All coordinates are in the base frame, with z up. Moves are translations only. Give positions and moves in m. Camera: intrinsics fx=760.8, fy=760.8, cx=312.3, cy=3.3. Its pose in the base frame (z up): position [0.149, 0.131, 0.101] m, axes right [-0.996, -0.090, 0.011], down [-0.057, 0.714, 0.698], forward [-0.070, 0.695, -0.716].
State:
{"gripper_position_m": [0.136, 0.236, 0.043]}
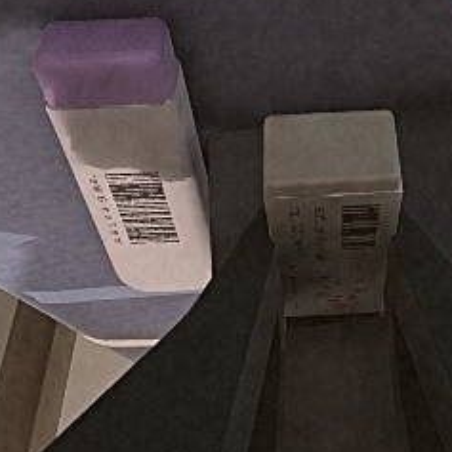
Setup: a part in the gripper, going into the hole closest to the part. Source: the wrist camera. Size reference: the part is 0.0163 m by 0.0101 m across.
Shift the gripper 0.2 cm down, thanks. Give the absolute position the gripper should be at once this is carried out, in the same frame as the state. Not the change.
[0.136, 0.236, 0.041]
